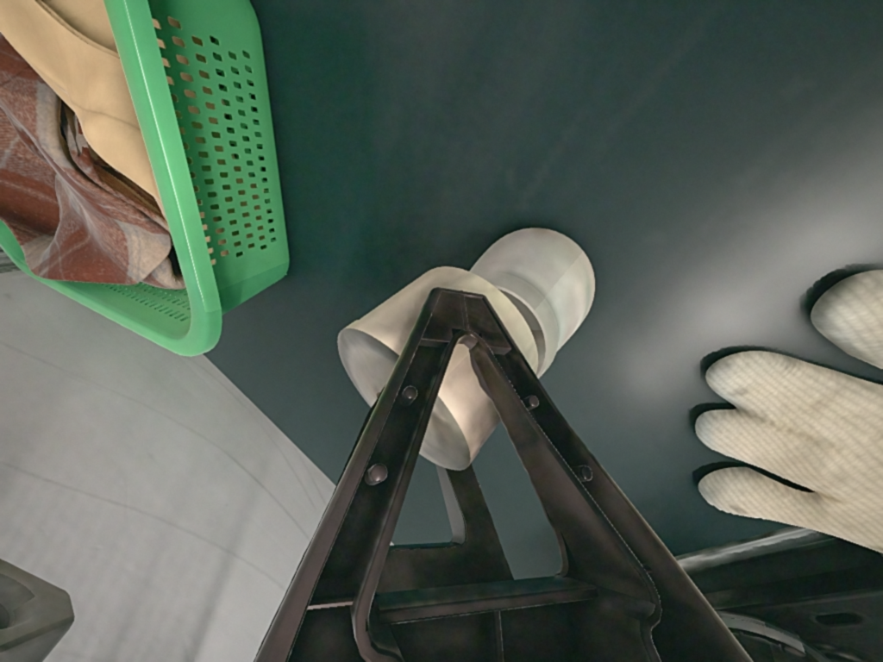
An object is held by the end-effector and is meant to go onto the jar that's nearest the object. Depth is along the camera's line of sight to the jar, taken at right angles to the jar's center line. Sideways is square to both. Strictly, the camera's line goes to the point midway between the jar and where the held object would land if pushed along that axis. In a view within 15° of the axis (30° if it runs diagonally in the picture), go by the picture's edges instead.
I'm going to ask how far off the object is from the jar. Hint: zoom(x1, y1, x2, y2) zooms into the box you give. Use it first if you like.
zoom(340, 140, 640, 440)
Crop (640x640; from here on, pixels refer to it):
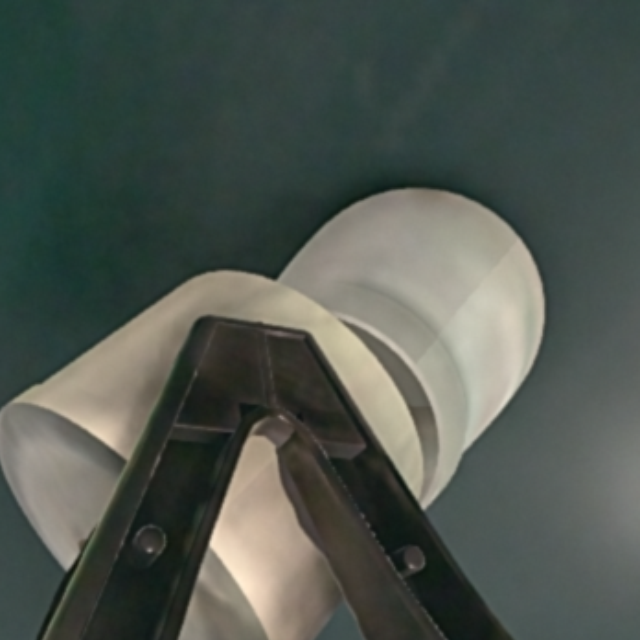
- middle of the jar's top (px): (309, 434)
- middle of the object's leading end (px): (277, 414)
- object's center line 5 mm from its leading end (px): (257, 433)
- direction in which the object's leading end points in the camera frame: [0.64, -0.57, 0.51]
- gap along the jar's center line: 11.3 mm
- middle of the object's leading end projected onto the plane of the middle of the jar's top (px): (302, 389)
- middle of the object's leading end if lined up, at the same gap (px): (285, 463)
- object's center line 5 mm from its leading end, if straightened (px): (264, 427)
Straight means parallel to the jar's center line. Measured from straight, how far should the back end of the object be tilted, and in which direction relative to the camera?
23°, toward the camera
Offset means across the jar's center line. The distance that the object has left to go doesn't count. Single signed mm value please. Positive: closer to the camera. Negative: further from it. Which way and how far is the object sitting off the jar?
5.8
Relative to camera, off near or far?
Near
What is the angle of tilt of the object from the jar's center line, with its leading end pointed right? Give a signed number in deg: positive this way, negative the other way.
2
